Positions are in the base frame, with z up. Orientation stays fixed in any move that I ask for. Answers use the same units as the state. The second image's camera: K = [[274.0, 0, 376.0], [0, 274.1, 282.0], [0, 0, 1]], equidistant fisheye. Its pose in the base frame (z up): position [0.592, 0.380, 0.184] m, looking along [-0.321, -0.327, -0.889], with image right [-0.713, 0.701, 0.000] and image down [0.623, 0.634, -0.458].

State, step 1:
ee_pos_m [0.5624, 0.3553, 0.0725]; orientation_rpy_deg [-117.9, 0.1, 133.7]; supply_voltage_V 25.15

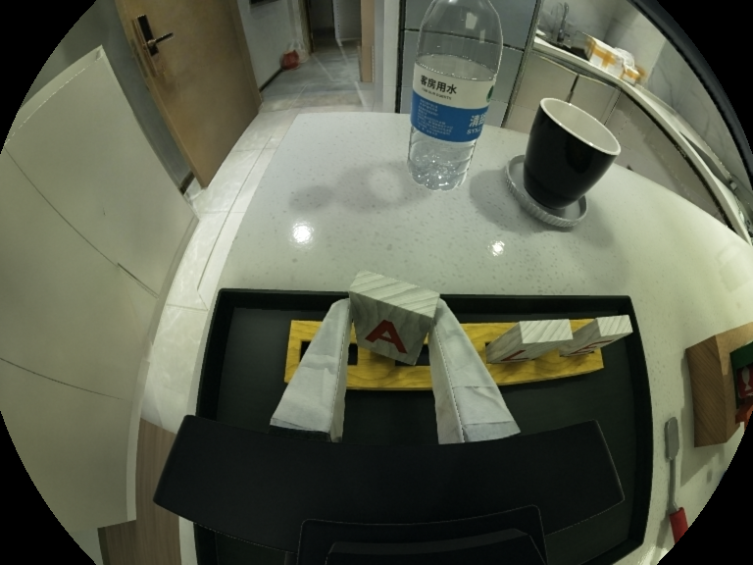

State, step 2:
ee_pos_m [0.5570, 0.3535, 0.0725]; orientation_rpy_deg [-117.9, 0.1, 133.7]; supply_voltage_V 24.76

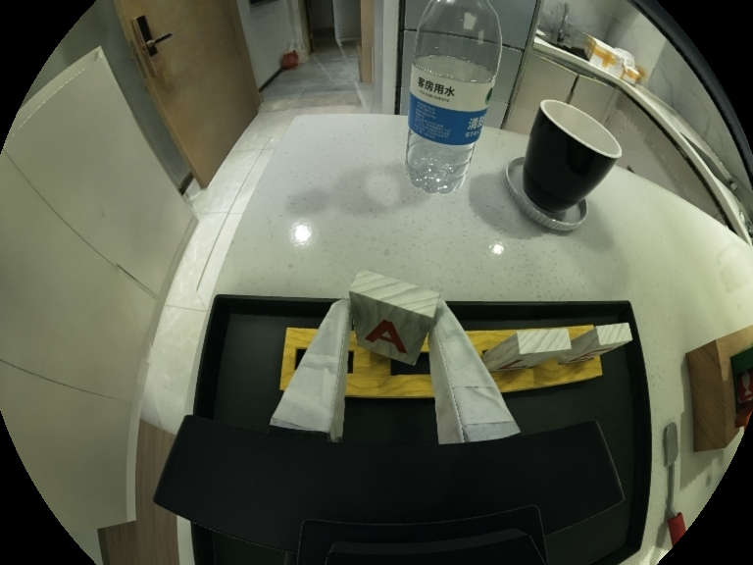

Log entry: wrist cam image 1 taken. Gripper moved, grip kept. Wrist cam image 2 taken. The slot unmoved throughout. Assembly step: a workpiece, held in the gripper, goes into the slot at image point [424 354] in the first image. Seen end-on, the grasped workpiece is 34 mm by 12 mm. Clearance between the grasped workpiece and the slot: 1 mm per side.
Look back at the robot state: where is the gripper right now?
[0.5570, 0.3535, 0.0725]
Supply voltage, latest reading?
24.76 V
